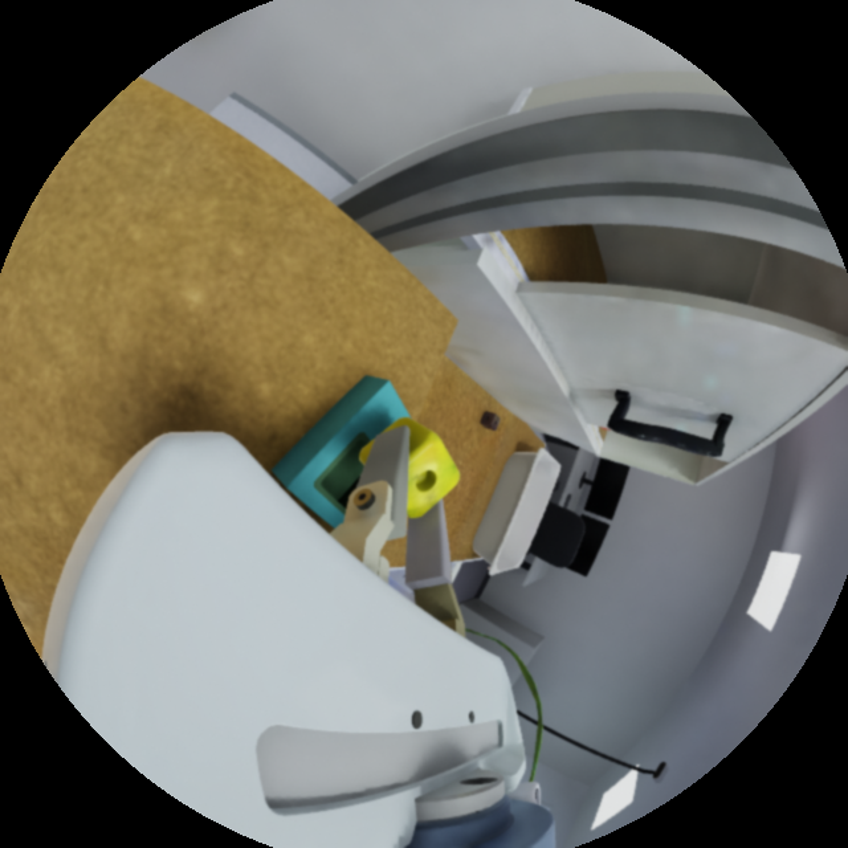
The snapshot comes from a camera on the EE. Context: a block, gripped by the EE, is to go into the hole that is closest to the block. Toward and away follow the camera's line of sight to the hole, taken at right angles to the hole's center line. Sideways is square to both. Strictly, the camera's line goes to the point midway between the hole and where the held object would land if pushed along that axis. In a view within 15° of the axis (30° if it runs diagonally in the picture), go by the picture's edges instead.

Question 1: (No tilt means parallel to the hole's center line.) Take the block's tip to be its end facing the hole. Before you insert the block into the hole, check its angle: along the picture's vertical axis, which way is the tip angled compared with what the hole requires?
Up

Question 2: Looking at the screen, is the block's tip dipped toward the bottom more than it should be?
No

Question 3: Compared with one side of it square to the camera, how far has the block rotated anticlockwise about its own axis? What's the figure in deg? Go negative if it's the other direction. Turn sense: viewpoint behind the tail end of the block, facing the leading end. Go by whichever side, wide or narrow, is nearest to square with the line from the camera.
-11

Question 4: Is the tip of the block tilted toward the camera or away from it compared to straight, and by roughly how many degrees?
Away from the camera, 10°

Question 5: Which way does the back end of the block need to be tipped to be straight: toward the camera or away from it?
The back end needs to be tipped away from the camera.
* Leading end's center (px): (394, 454)
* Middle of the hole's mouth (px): (356, 478)
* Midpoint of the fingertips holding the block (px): (409, 459)
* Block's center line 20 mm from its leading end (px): (410, 467)
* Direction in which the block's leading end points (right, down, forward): [-0.52, -0.30, 0.80]
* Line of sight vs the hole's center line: 41°
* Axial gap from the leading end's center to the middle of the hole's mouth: 21.7 mm
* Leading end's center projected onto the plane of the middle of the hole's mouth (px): (372, 443)
